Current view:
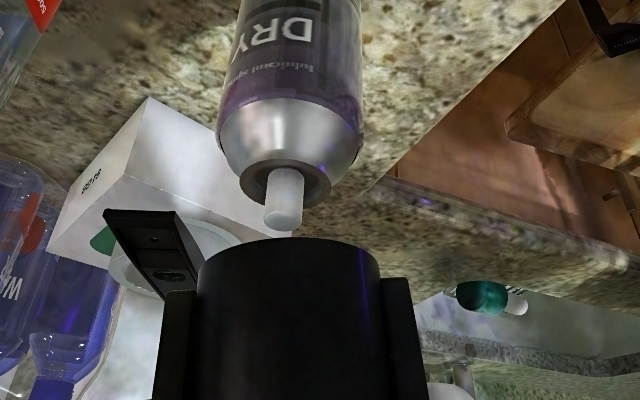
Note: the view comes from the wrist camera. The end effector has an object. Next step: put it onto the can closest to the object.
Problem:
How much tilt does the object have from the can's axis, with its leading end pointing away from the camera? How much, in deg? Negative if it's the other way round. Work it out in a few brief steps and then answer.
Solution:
Leading end at [290, 276]
30 mm back along its center line: [293, 387]
If it were straight, that would be at [281, 387]
The difference has a component of 0.2 px away from the camera
At about 0.71 px/mm, that's 0.2 / 0.71 = 0.3 mm
Its back end leans asin(0.3 / 30) = 1° that way, so its leading end points towards the camera
=> -1
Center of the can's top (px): [282, 224]
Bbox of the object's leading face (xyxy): [198, 236, 379, 305]
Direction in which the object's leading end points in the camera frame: [-0.06, -0.85, 0.52]
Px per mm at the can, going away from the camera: 1.6
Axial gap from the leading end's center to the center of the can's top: 17.2 mm
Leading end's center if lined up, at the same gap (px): [277, 276]
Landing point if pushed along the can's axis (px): [294, 224]
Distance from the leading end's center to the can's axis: 3.7 mm
